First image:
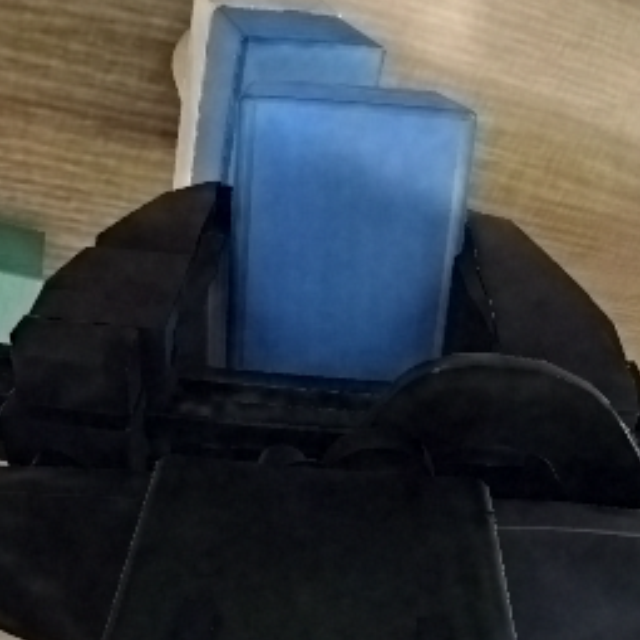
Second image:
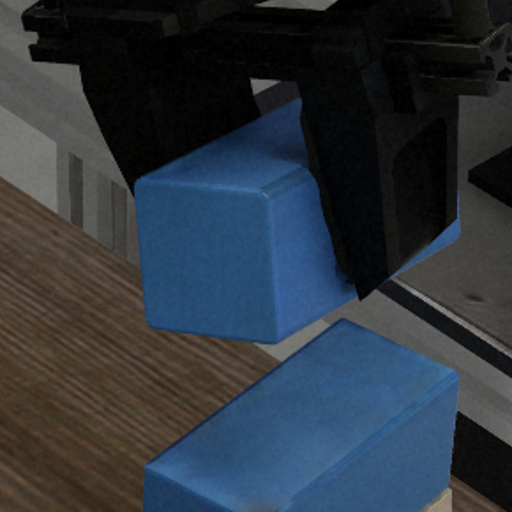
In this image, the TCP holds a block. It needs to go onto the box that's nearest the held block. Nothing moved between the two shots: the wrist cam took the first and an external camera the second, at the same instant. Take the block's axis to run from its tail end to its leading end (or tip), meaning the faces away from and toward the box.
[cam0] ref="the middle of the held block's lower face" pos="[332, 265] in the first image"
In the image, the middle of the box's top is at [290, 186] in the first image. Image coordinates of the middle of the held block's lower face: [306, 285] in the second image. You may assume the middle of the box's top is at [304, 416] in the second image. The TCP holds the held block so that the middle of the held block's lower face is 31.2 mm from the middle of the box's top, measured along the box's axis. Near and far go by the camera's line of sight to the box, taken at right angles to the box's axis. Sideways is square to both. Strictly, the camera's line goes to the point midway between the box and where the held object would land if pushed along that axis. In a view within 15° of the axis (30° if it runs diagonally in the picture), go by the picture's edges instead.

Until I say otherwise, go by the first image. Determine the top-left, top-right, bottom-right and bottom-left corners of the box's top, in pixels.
[240, 30], [390, 48], [332, 314], [200, 312]
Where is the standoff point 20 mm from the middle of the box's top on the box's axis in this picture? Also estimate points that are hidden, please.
[316, 232]
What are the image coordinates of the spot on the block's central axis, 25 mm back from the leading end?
[332, 323]
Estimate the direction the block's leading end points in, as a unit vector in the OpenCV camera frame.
[0.04, -0.28, 0.96]
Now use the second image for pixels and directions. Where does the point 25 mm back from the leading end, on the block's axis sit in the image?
[292, 155]
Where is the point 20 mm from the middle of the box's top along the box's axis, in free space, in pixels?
[307, 332]
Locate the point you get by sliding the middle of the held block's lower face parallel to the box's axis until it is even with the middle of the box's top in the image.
[303, 416]
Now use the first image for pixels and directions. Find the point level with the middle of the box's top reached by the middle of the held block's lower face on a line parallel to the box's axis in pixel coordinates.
[290, 187]
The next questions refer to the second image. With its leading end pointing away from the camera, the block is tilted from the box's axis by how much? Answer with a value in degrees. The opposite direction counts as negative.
-19
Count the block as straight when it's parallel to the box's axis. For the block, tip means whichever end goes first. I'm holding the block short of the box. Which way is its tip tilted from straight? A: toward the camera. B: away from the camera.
A
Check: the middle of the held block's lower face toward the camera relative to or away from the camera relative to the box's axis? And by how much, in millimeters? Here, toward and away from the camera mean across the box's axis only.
toward, 0.2 mm
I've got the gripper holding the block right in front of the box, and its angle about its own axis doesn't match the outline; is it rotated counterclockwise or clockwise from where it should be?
It's rotated 5° counterclockwise from where it should be.
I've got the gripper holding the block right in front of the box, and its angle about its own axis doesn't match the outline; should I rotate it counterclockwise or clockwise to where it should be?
Rotate it 5° clockwise.
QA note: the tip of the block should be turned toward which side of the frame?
Left
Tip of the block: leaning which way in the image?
Right
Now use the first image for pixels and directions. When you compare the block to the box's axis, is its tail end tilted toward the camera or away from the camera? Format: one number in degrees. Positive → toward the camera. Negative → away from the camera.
18
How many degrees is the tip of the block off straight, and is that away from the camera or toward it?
18°, away from the camera
